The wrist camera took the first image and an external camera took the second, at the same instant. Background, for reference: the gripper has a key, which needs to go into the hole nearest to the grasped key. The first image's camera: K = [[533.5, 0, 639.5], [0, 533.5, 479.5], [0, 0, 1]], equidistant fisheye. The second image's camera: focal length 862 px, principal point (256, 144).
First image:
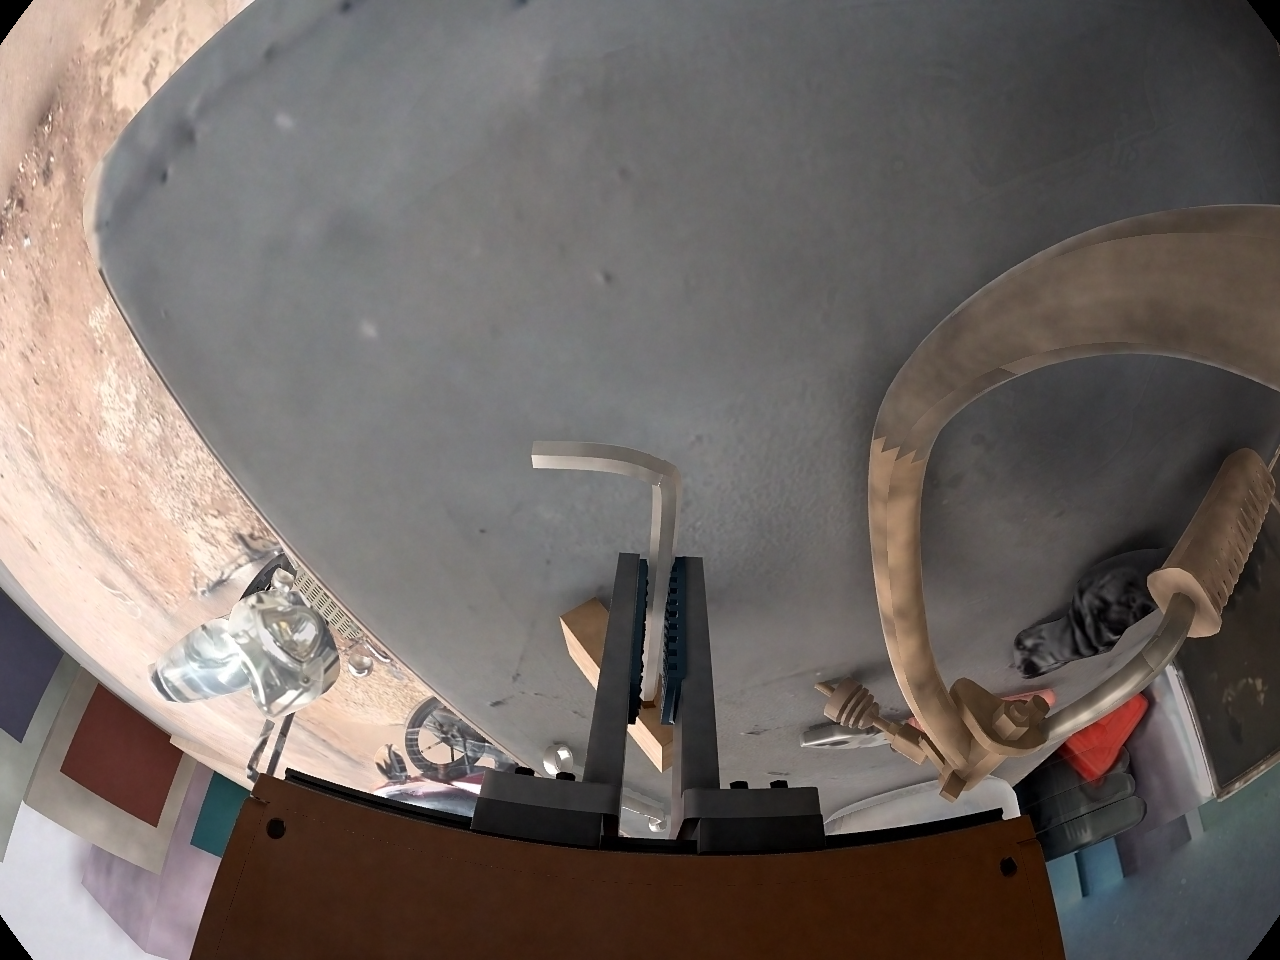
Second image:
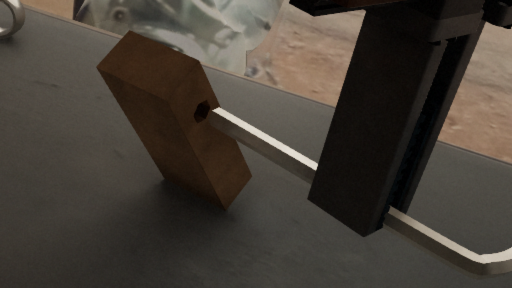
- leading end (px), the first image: (647, 693)
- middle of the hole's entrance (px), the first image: (648, 699)
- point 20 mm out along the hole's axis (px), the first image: (648, 676)
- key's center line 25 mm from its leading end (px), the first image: (650, 660)
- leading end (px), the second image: (215, 116)
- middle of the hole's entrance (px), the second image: (202, 111)
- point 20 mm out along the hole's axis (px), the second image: (244, 131)
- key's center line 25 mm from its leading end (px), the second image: (266, 146)
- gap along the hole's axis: 5.7 mm
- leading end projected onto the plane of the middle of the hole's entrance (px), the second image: (203, 110)
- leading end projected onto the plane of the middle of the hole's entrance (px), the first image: (647, 699)
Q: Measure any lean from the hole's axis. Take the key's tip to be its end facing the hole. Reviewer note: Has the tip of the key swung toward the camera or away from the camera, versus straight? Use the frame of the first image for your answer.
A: The tip has swung 3° toward the camera.
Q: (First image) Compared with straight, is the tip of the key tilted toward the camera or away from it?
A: The tip is tilted 3° toward the camera.
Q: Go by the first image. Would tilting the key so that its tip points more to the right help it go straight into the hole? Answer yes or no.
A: yes
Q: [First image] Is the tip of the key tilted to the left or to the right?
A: The tip is tilted to the left.
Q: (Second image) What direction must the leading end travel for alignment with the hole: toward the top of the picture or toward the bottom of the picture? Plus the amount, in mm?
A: 0.5 mm down
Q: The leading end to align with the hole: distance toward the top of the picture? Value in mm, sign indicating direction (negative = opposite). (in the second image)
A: -0.5
